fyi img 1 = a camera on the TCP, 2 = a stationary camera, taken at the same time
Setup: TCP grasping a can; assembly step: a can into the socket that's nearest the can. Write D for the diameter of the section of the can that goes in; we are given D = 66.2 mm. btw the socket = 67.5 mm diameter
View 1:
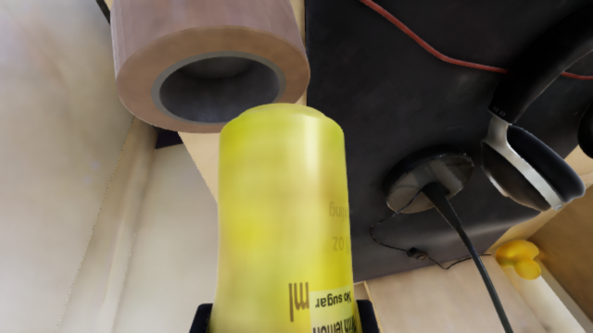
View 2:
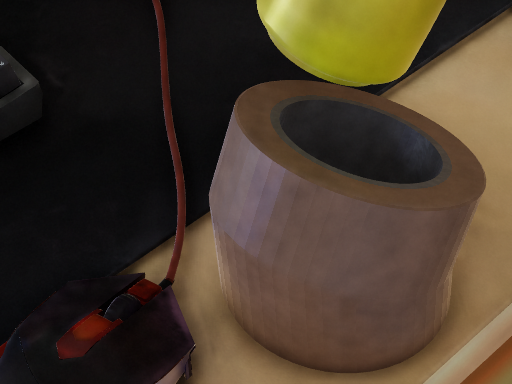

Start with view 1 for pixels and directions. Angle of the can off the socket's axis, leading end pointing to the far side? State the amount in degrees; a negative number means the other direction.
0

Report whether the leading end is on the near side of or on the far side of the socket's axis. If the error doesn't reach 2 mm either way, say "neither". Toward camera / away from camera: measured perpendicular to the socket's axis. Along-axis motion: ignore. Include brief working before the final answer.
View 1: leading end at [282, 125], socket at [223, 95]
View 2: leading end at [323, 46], socket at [361, 139]
Let g be the gap along the axis, d the offset away from view 1's camera, and s the offset to the right in view 1
s ≈ 28.6 mm
In view 1 it looks 19.4 mm out along the axis: 0.86 g + 0.52 d - 0.05 s = 19.4
In view 2 it looks -26.1 mm across the axis (right is positive): 0.57 d - 0.82 s = -26.1
Solving: g = 27.0 mm, d = -4.6 mm
=> Near side

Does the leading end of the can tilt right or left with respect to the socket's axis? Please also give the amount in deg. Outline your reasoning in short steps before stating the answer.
Leading end at [282, 125]
50 mm back along its center line: [283, 216]
If it were straight, that would be at [304, 214]
The difference has a component of 22.0 px left
At about 1.99 px/mm, that's 22.0 / 1.99 = 11.1 mm
Its back end leans asin(11.1 / 50) = 13° that way, so its leading end points right
=> Right, 13°
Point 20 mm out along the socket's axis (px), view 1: [229, 127]
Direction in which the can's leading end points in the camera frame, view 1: [-0.02, -0.96, 0.27]
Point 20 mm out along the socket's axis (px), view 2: [376, 94]
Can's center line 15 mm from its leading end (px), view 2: [340, 16]
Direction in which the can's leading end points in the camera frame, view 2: [-0.40, 0.72, 0.57]
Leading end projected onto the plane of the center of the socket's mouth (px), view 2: [304, 107]
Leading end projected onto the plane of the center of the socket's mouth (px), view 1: [271, 82]

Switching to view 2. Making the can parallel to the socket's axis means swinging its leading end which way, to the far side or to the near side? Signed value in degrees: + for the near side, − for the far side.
8
